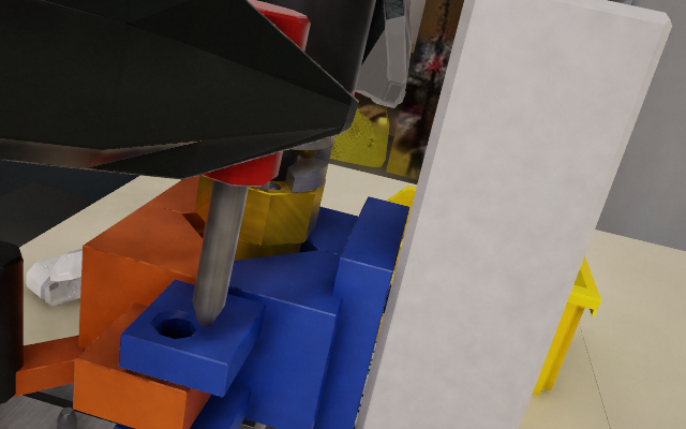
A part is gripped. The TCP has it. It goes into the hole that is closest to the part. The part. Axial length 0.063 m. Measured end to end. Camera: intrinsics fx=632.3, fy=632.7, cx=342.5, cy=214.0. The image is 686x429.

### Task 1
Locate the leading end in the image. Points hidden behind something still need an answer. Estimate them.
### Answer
x=204, y=324
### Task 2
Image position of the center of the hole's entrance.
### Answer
x=176, y=323
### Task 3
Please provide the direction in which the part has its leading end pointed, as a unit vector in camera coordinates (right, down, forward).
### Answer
[-0.24, 0.91, 0.35]
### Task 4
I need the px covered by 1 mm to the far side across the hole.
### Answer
2.8
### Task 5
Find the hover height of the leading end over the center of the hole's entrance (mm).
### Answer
1.2 mm
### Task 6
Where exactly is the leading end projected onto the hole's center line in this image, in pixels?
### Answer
x=177, y=318
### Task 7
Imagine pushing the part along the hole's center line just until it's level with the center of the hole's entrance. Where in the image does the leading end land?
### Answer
x=203, y=329
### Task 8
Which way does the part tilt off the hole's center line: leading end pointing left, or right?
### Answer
left
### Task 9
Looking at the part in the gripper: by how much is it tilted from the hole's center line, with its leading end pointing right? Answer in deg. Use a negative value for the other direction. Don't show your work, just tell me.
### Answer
-2.7
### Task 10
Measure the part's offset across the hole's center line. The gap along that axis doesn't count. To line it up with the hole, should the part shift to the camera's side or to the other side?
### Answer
the other side
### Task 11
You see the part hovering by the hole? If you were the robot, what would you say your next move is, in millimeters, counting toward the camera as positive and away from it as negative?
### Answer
-1.3 mm
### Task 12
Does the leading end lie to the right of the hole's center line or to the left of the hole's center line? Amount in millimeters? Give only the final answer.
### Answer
right, 5.5 mm
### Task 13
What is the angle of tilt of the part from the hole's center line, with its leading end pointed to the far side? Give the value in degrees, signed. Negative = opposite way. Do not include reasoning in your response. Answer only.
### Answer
-0.9
